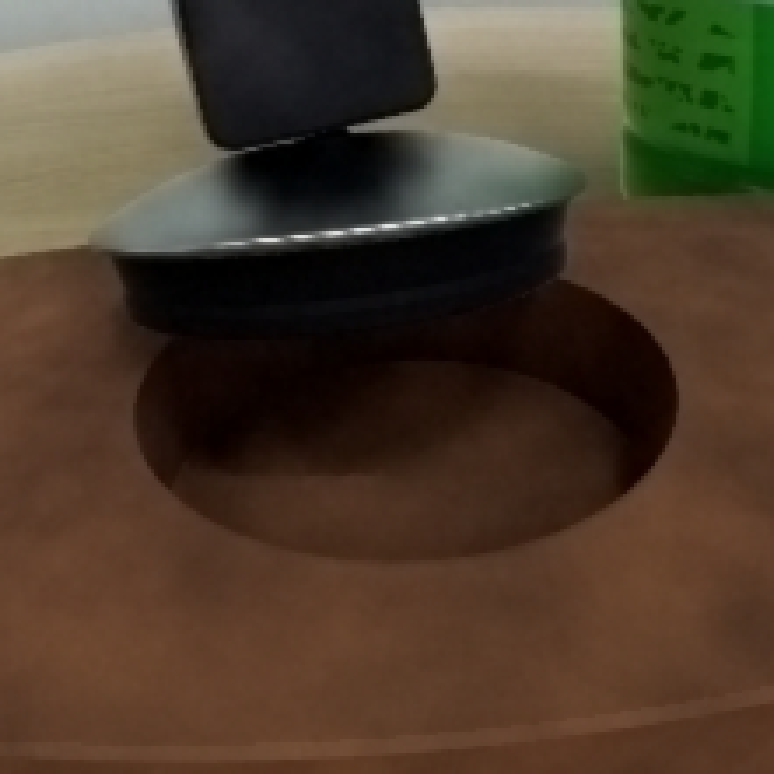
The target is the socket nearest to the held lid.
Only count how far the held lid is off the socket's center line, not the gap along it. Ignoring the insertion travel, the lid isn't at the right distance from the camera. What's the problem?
It's too far from the camera.
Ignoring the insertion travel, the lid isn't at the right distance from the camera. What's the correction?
Bring it closer to the camera.
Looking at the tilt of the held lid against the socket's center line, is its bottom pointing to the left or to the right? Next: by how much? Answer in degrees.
2° right
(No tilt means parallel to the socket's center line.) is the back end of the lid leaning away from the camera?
yes
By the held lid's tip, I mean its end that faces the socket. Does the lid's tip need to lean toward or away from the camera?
It needs to lean away from the camera.
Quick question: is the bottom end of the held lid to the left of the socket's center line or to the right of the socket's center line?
left
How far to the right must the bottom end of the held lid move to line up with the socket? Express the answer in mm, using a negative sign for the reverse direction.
5.1
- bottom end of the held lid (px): (346, 274)
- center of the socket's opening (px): (404, 369)
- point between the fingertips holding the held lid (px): (313, 121)
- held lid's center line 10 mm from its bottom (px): (333, 179)
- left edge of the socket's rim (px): (139, 387)
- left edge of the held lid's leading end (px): (133, 301)
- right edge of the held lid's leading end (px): (563, 251)
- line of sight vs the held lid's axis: 78°
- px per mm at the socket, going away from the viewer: 5.5
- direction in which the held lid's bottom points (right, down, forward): [0.14, 0.94, 0.31]
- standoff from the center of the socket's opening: 5.4 mm
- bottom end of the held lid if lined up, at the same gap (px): (401, 320)
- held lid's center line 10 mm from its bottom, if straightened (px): (337, 184)
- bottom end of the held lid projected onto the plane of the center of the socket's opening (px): (350, 320)
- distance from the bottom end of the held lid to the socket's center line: 11.9 mm
